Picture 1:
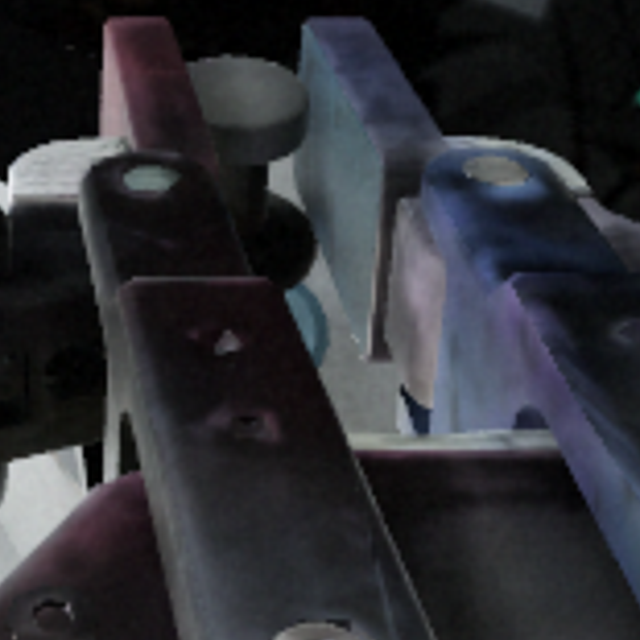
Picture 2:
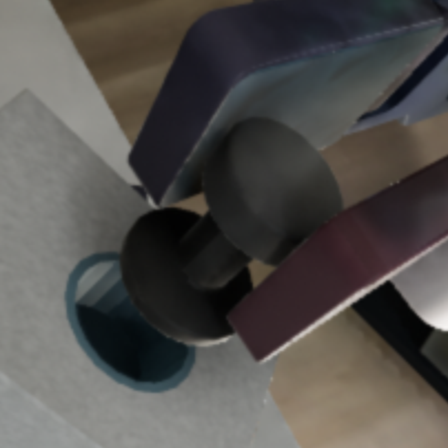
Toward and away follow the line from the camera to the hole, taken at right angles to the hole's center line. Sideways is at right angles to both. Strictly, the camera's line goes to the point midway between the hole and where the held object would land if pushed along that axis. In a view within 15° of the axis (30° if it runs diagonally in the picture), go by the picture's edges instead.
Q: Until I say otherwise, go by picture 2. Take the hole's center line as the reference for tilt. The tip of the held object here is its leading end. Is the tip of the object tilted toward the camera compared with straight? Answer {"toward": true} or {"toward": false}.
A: {"toward": false}
